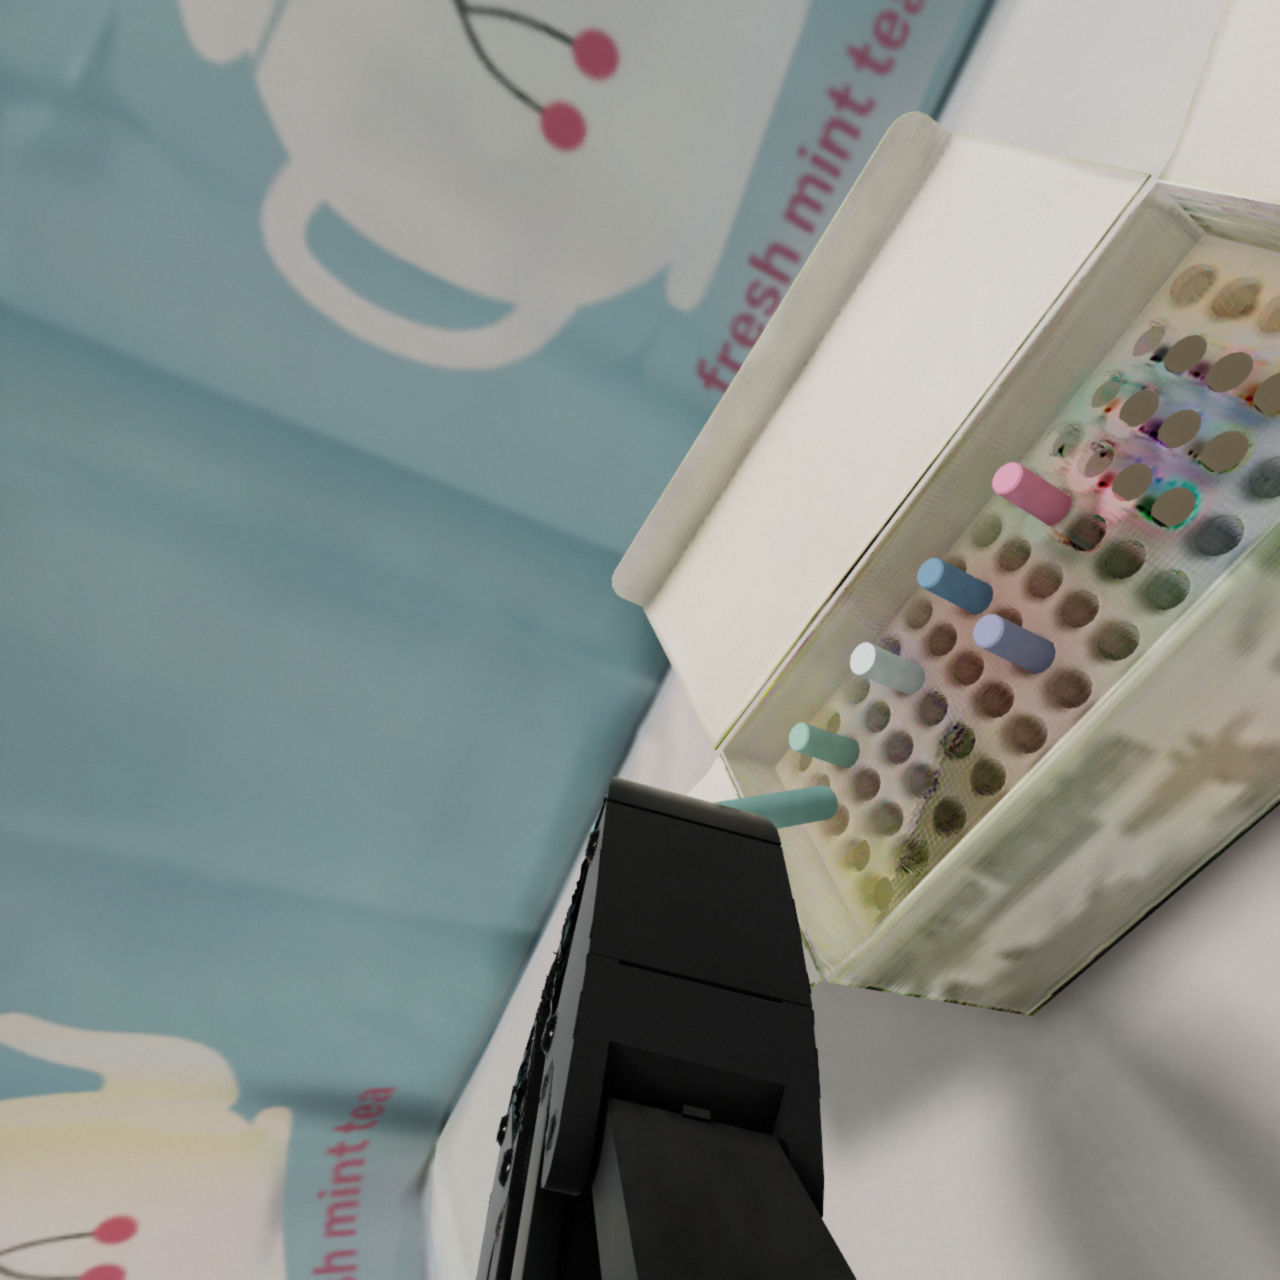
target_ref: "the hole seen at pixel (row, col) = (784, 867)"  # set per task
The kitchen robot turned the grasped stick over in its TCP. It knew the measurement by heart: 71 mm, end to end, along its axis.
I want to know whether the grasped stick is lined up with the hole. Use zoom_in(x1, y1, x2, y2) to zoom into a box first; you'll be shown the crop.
zoom_in(720, 710, 910, 900)
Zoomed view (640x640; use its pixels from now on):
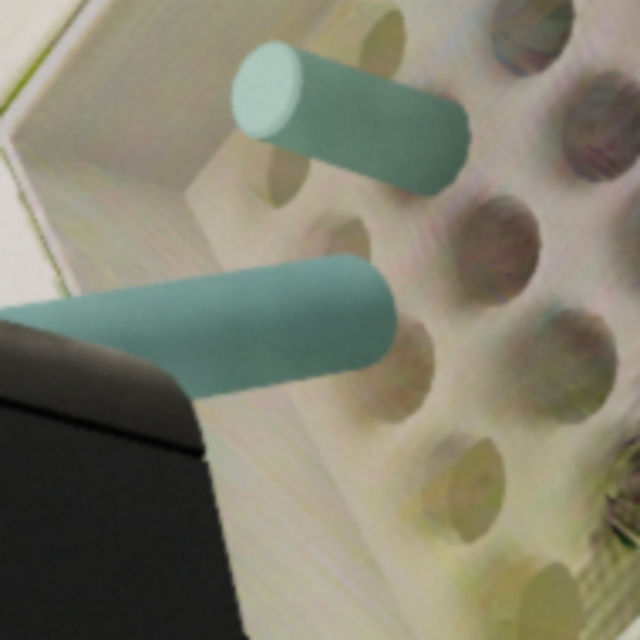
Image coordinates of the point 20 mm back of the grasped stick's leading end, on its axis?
(170, 342)
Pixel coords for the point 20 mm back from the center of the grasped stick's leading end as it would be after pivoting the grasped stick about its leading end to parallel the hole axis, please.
(148, 250)
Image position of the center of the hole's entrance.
(498, 250)
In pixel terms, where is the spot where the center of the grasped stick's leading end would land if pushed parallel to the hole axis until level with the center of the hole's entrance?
(493, 353)
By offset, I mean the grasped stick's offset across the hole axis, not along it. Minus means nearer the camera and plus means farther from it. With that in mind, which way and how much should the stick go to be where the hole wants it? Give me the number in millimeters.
+2.5 mm
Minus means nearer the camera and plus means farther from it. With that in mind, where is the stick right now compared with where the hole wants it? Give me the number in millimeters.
-2.5 mm
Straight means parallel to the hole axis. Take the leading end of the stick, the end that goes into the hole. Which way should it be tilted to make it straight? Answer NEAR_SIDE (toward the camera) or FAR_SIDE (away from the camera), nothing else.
NEAR_SIDE
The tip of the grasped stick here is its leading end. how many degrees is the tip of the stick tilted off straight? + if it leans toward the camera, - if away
-11°
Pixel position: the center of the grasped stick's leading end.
(350, 311)
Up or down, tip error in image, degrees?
Up 16°
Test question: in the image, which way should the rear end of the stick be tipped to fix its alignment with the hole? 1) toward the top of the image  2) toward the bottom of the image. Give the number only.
1
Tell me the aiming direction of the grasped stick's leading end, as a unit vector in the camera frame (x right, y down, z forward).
[0.77, 0.01, 0.63]
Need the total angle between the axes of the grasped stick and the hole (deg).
20 deg
